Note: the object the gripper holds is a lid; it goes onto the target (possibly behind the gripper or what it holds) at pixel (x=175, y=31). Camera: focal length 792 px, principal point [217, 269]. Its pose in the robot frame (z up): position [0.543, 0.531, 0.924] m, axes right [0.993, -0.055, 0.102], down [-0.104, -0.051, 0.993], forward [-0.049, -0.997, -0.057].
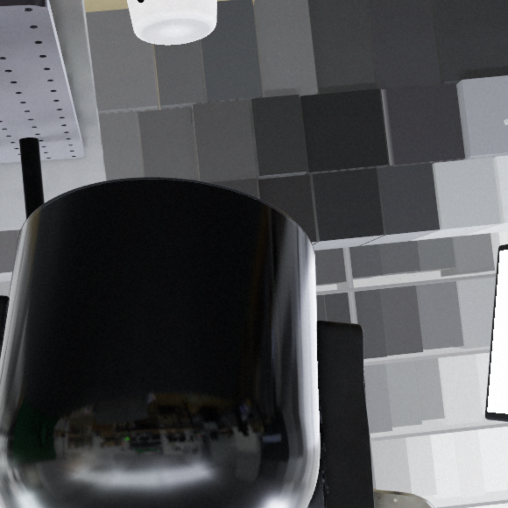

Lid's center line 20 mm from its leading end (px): [160, 366]
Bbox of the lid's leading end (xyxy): [17, 176, 315, 324]
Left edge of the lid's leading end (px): [21, 260]
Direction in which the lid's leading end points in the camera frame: [0.03, -0.87, 0.48]
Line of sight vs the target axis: 70°

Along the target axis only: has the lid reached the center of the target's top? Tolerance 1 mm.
No
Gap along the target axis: 41.2 mm
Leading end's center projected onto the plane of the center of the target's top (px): [145, 38]
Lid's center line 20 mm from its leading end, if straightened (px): [178, 373]
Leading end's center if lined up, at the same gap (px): [198, 258]

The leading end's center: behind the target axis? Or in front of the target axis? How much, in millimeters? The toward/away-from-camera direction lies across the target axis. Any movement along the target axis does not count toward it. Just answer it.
2.1 mm behind

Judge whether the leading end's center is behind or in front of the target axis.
Behind

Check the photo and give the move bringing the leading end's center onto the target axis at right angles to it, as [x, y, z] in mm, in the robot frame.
[5.8, 1.6, 0.0]

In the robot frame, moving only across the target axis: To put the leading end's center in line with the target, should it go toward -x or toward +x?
+x

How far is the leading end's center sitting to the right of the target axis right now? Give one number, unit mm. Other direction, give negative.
-5.6

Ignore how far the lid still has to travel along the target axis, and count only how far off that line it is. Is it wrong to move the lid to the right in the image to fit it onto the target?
No

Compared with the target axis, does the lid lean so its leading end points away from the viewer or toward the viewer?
Away

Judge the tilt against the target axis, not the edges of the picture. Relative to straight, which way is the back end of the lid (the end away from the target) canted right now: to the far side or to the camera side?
Camera side

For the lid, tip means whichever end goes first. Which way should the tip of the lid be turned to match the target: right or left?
Left

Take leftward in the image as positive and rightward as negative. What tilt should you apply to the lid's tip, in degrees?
8°

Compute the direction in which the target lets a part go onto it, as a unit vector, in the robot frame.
[0.00, 0.00, -1.00]

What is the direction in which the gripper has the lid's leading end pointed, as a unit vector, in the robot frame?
[0.09, -0.44, -0.89]
